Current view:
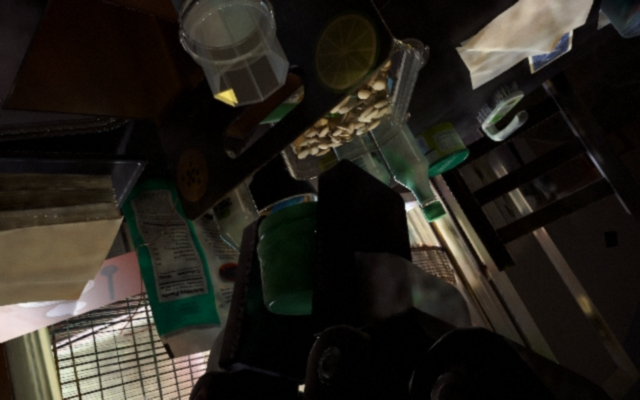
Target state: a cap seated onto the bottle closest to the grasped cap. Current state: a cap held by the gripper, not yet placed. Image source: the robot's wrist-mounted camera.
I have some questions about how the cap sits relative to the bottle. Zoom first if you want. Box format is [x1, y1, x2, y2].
[90, 0, 450, 360]
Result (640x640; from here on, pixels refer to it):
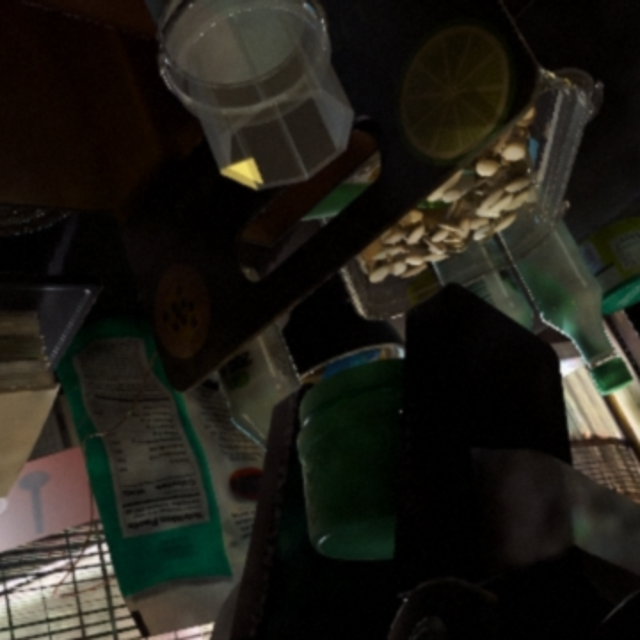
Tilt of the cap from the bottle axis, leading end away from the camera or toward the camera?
away
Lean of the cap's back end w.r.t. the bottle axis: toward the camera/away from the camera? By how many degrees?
toward, 11.3 deg
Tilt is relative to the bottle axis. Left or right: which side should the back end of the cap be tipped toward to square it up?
Right
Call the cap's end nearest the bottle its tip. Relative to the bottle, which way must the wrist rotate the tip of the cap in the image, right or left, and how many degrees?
Left, 13.4 degrees
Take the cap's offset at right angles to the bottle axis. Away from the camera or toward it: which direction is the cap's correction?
Toward the camera.
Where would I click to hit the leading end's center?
[390, 399]
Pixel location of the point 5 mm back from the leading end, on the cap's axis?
[395, 433]
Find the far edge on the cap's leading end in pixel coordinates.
[400, 431]
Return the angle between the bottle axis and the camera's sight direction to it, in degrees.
53.8 deg
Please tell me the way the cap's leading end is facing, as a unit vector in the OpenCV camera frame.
[-0.15, -0.87, 0.47]
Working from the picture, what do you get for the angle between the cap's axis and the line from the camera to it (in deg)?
65.5 deg
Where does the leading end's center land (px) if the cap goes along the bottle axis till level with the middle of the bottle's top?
[292, 176]
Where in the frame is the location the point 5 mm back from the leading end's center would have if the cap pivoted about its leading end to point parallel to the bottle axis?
[404, 432]
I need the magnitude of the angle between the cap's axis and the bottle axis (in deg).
17.5 deg
